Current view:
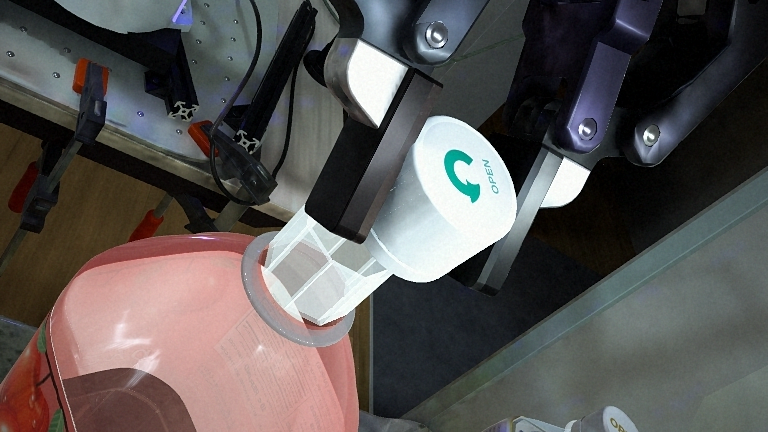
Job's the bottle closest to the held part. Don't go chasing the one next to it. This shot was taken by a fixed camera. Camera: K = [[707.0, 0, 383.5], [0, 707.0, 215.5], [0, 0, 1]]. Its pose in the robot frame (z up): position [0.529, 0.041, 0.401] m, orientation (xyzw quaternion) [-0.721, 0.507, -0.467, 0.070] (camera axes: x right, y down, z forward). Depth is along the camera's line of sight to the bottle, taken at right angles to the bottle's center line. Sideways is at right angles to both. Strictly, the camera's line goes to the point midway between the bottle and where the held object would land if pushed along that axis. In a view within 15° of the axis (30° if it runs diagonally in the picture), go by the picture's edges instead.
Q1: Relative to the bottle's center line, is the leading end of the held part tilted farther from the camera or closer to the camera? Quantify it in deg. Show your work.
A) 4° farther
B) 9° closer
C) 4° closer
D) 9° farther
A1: If it were straight, the held part would be seen about 57° from end-on
It's seen about 48° from end-on
Its rear end leans 57 - 48 = 9° closer to the camera, so its leading end points farther from the camera
=> D

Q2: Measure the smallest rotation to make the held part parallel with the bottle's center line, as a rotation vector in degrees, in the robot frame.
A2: [-1, 11, 0]

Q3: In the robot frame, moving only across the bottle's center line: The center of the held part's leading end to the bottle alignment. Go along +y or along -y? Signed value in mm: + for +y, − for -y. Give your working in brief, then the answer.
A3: Move down in the image ≈ -5.8 mm, along [-0.45, -0.89, 0.00]
Move farther from the camera ≈ -7.0 mm, along [0.89, -0.45, 0.00]
y: -5.8 × -0.89 + -7.0 × -0.45 = 8.3 mm
=> 8.3

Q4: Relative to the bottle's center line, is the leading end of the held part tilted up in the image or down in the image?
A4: Up

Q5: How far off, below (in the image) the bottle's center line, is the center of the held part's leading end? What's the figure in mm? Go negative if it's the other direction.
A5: 5.8

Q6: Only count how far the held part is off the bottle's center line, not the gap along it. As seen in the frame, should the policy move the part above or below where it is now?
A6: Above

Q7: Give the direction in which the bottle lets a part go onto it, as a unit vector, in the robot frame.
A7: [0.00, 0.00, -1.00]

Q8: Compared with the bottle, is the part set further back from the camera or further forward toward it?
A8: Further back

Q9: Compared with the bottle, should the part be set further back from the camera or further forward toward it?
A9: Further forward

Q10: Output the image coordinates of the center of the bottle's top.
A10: (352, 234)

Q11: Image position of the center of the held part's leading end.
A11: (403, 220)

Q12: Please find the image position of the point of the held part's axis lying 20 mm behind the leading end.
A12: (459, 180)

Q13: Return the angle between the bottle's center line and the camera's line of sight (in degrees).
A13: 53°

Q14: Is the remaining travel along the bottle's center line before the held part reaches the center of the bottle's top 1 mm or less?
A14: No

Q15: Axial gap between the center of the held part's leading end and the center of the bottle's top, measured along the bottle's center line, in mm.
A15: 8.5 mm

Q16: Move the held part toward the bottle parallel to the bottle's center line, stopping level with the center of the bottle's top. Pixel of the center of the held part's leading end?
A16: (381, 240)

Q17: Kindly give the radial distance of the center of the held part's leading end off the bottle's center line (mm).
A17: 9.1 mm
